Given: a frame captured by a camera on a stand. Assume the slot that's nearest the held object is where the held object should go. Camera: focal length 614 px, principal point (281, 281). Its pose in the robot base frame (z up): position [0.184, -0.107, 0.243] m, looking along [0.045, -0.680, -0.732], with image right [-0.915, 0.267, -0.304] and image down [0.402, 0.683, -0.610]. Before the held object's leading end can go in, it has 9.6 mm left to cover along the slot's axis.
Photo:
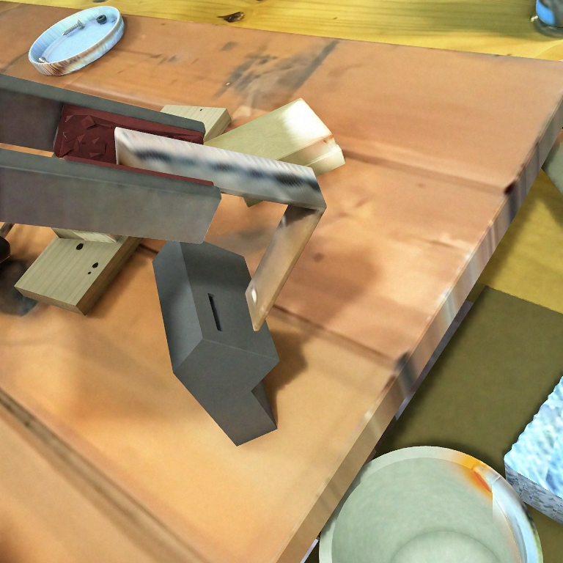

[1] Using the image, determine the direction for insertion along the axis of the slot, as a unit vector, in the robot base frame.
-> [0.83, 0.00, -0.55]
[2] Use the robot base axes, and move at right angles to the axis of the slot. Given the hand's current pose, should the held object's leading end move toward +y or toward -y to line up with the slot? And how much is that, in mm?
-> 5 mm -y
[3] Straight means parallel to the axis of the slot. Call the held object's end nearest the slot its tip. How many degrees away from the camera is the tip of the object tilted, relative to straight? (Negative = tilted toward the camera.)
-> 14.7°
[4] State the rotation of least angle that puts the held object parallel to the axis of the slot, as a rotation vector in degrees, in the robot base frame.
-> [3, -16, 5]
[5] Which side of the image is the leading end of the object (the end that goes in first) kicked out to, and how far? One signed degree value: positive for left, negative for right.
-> -8.5°
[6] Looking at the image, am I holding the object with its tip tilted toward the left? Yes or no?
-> No
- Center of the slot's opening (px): (216, 312)
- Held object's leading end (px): (251, 311)
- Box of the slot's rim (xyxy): [207, 292, 225, 332]
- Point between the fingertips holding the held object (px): (200, 180)
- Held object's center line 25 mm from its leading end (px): (276, 268)
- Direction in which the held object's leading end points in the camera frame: [-0.39, 0.65, 0.65]
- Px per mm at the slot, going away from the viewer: 1.4
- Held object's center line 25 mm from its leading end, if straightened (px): (290, 267)
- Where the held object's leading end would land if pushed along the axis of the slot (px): (237, 327)
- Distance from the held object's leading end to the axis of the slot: 10 mm
